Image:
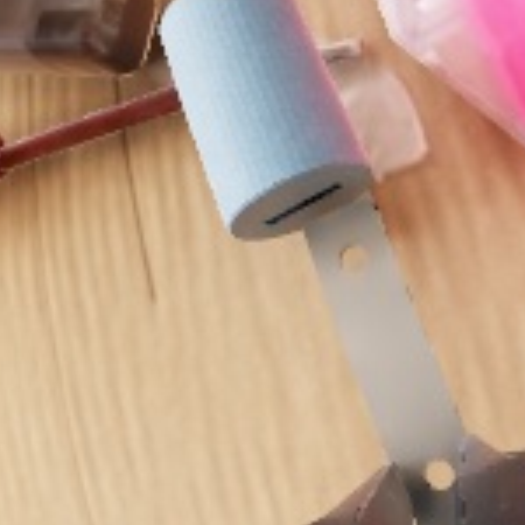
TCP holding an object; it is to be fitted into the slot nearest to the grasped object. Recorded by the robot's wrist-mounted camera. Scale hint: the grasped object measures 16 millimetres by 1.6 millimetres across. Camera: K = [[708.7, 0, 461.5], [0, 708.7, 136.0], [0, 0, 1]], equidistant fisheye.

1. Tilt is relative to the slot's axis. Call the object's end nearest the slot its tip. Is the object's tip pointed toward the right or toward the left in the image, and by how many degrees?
Toward the right, 3.9°

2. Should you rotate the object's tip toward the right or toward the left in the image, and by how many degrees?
Toward the left, 3.9°

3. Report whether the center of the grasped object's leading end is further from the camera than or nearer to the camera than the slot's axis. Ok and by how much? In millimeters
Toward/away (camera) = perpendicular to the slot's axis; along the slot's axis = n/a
Unclear from this view: probably between 0.0 mm and 10.0 mm further. I'd look again from closer, or from another side.

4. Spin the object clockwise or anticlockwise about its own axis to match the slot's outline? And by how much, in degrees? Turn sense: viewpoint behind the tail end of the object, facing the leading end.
Anticlockwise, 2.8°

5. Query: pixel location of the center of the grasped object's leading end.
(336, 211)

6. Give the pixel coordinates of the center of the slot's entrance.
(302, 205)

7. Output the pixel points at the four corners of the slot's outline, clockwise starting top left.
(262, 223), (337, 182), (343, 186), (270, 225)

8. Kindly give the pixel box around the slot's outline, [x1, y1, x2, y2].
[262, 182, 343, 225]

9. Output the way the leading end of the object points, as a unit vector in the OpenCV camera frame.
[-0.38, -0.85, 0.36]

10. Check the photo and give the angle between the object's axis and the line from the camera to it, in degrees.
70.6°

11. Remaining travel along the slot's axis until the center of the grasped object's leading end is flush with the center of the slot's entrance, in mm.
3.5 mm

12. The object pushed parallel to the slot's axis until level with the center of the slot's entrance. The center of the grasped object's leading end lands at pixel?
(329, 196)

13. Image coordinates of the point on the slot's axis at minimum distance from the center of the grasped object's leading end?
(309, 220)
